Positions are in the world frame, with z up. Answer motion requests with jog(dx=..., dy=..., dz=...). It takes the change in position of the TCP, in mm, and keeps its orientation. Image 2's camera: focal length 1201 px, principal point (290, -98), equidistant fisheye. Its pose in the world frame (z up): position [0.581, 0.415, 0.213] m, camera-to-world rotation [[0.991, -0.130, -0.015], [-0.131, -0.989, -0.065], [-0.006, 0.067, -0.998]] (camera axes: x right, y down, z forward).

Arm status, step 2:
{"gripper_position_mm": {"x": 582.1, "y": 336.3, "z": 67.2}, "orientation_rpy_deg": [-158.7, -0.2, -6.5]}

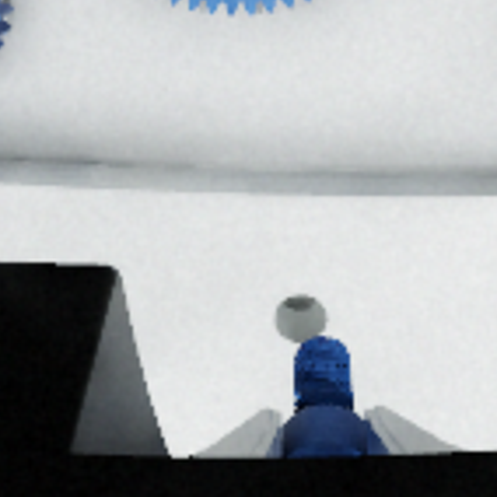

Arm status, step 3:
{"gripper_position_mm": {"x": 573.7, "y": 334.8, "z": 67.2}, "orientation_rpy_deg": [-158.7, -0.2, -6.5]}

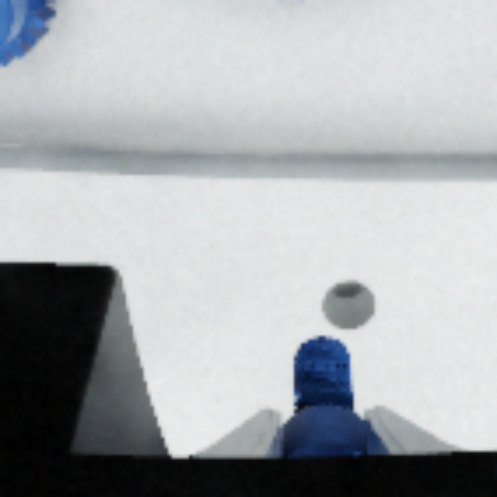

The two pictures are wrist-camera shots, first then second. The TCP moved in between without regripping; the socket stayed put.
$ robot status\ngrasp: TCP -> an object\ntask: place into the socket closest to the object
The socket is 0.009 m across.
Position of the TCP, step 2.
{"x": 582.1, "y": 336.3, "z": 67.2}
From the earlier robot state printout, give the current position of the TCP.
{"x": 573.7, "y": 334.8, "z": 67.2}
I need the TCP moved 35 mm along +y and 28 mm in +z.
jog(dx=0.0, dy=35.0, dz=28.0)
